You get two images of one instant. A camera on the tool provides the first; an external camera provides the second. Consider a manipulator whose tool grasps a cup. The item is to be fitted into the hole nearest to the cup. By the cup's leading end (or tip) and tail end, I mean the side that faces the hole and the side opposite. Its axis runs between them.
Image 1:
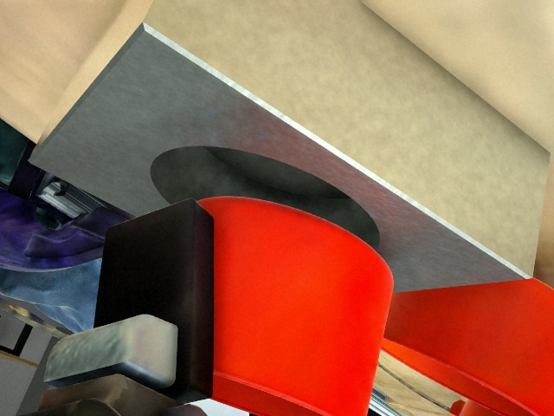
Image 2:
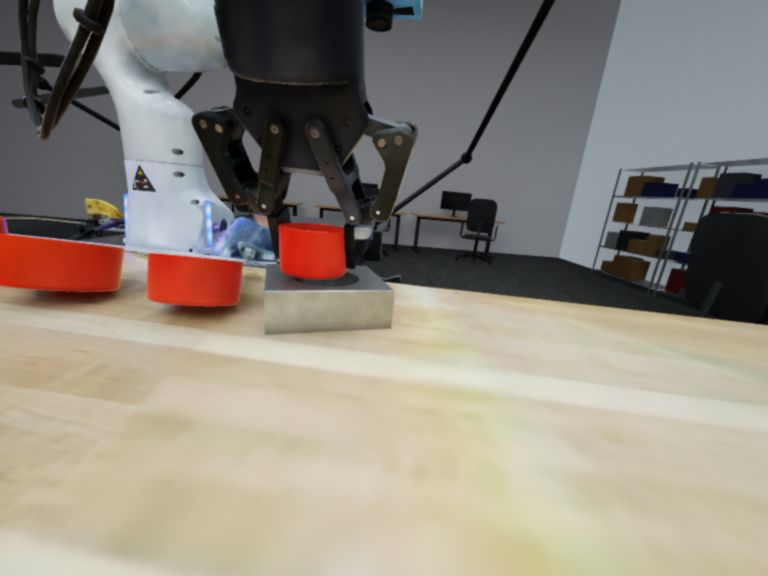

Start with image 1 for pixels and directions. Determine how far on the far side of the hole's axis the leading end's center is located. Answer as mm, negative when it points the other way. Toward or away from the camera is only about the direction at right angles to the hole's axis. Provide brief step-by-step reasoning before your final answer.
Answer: Image 1: leading end at (287, 246), hole at (262, 212)
Image 2: leading end at (313, 272), hole at (326, 277)
Let g be the gap along the axis, d the offset away from image 1's camera, and s the offset to the right in image 1
s ≈ 7.7 mm
In image 1 it looks 5.5 mm out along the axis: 0.93 g + 0.38 d - 0.01 s = 5.5
In image 2 it looks -9.8 mm across the axis (right is positive): -0.59 d - 0.81 s = -9.8
Solving: g = 3.5 mm, d = 6.0 mm
Final answer: 6.0
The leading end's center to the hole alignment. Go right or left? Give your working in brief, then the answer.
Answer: Leading end at (287, 246), hole at (262, 212)
Gap along the axis ≈ 3.5 mm
Pushed straight in, it lands at (291, 232)
Its miss has a component of 33.6 px right
Scale that way ≈ 4.39 px/mm
Offset = 33.6 / 4.39 = 7.7 mm
Final answer: left
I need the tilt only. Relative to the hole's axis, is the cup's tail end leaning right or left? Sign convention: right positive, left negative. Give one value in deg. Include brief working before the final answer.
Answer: Leading end at (287, 246)
30 mm back along its center line: (245, 373)
If it were straight, that would be at (246, 374)
The difference has a component of 1.3 px left
At about 4.74 px/mm, that's 1.3 / 4.74 = 0.3 mm
Its tail end leans asin(0.3 / 30) = 1° that way, so its leading end points right
Final answer: -1
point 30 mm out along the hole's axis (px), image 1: (218, 341)
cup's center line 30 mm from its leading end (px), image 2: (315, 233)
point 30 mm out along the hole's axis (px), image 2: (327, 239)
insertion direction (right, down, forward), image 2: [-0.09, 0.96, 0.28]
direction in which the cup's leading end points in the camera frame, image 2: [-0.10, 0.96, 0.27]
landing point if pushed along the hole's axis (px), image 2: (313, 276)
